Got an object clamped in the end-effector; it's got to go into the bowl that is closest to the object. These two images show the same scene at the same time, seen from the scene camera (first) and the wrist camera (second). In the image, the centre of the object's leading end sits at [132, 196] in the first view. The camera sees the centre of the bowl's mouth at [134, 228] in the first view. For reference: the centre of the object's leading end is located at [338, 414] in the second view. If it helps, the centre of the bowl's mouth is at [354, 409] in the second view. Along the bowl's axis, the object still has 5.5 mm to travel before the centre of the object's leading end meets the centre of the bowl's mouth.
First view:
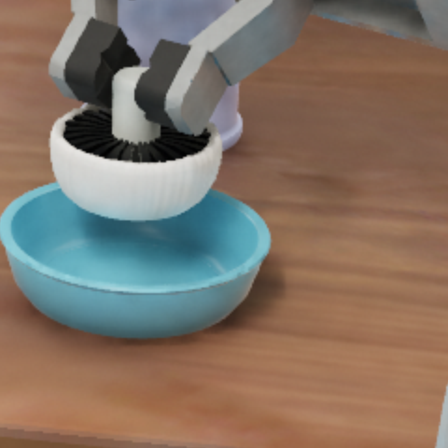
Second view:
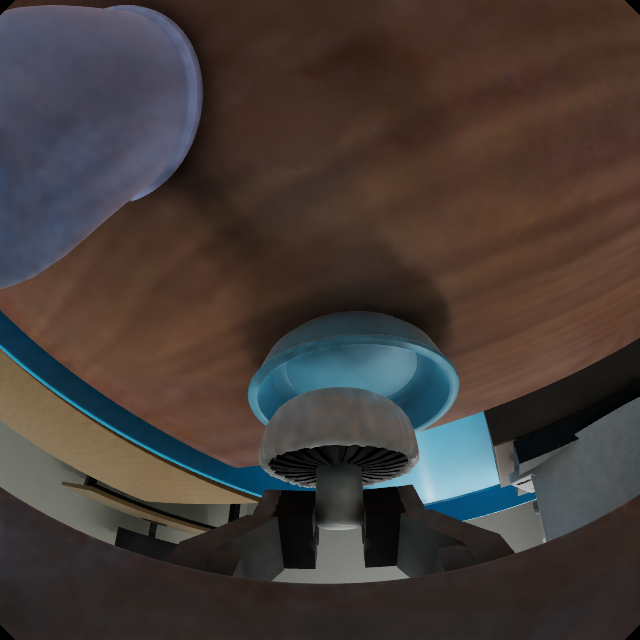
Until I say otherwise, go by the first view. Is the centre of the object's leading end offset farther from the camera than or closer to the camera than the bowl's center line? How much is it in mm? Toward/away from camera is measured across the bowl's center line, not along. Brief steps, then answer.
The first view: leading end at [132, 196], bowl at [134, 228]
The second view: leading end at [338, 414], bowl at [354, 409]
Let g be the gap along the axis, d the offset away from the first view's camera, and s the offset to the right in the first view
s ≈ -1.0 mm
In the first view it looks 8.7 mm out along the axis: 0.91 g + 0.42 d = 8.7
In the second view it looks 1.3 mm out along the axis: 0.88 g - 0.42 d - 0.24 s = 1.3
Solving: g = 5.5 mm, d = 8.9 mm
Final answer: 8.9 mm farther
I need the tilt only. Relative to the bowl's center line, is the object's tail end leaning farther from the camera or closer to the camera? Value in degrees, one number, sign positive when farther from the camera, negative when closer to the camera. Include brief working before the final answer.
If it were straight, the object would be seen about 66° from end-on
It's seen about 66° from end-on
Its tail end leans 66 - 66 = 0°
Final answer: 0
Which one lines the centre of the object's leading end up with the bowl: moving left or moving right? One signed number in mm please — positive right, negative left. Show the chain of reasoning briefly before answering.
Leading end at [132, 196], bowl at [134, 228]
Gap along the axis ≈ 5.5 mm
Pushed straight in, it lands at [131, 214]
Its miss has a component of 3.7 px left
Scale that way ≈ 3.72 px/mm
Offset = 3.7 / 3.72 = 1.0 mm
Final answer: 1.0
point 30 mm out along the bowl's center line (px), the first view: [140, 125]
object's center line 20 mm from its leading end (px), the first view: [136, 127]
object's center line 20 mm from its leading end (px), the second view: [339, 474]
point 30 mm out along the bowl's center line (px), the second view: [358, 494]
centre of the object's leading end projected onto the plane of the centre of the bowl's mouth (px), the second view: [337, 399]
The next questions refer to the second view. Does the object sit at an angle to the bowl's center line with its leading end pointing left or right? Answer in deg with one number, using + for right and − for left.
0
